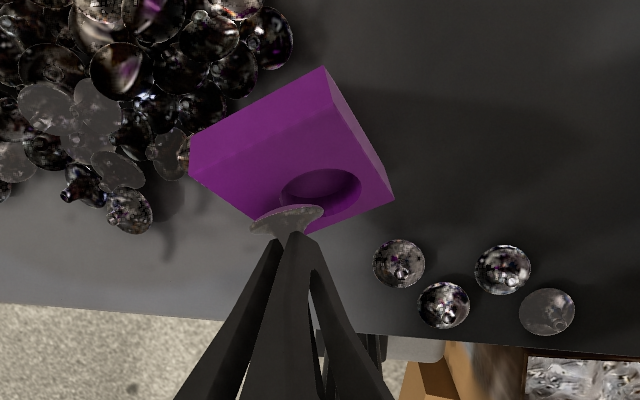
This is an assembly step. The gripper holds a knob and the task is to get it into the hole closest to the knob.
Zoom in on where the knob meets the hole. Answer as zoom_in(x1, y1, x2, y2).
zoom_in(120, 70, 420, 370)
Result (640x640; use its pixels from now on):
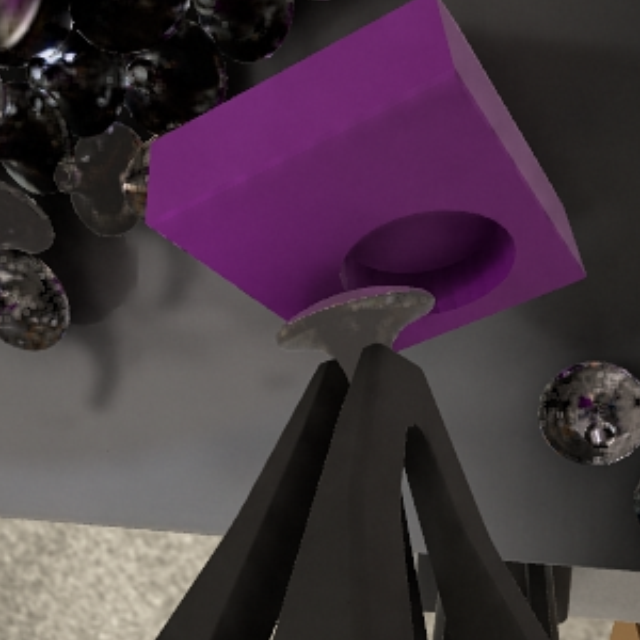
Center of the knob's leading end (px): (349, 295)
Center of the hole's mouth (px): (429, 267)
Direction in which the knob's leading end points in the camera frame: [-0.27, -0.94, 0.22]
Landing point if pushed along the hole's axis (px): (347, 276)

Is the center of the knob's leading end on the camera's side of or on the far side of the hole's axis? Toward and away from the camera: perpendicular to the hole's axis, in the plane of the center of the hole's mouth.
Camera's side

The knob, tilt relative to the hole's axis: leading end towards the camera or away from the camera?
Towards

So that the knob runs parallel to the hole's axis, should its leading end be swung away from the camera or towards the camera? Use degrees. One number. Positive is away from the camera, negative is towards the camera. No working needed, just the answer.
21
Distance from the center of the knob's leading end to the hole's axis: 15.7 mm
